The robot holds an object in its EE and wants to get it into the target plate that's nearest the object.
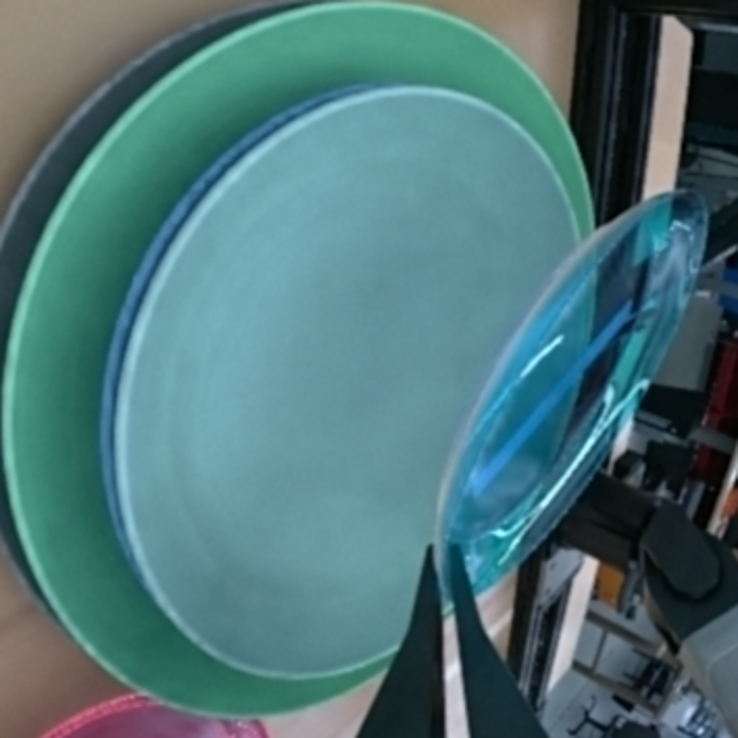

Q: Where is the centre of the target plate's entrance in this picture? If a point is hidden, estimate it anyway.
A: (426, 411)
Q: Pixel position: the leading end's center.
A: (559, 387)
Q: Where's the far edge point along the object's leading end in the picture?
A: (594, 406)
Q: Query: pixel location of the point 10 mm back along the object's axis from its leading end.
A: (583, 402)
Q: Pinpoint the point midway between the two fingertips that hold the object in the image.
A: (446, 555)
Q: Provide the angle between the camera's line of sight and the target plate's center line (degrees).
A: 52.8
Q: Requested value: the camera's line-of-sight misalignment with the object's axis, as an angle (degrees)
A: 73.8
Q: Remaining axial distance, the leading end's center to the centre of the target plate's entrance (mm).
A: 26 mm
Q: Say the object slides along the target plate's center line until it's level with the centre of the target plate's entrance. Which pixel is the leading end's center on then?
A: (498, 366)
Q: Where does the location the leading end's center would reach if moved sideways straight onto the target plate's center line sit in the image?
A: (491, 440)
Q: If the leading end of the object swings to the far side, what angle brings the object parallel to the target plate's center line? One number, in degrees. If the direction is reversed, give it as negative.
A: 9.4
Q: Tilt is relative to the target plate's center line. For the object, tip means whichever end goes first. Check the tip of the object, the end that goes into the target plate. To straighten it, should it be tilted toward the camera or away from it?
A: Away from it
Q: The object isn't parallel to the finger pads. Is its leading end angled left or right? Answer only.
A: Left
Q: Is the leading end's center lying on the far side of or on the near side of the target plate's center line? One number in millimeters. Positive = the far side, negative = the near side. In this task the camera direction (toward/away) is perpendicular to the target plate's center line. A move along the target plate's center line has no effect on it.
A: 30
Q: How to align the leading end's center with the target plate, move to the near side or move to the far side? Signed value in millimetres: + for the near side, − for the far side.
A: 30
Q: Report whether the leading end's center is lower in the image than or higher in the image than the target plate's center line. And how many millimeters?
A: 23 mm higher
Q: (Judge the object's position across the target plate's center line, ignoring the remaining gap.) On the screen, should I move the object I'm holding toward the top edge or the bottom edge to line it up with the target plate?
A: bottom
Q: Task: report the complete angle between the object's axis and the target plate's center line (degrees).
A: 13.8
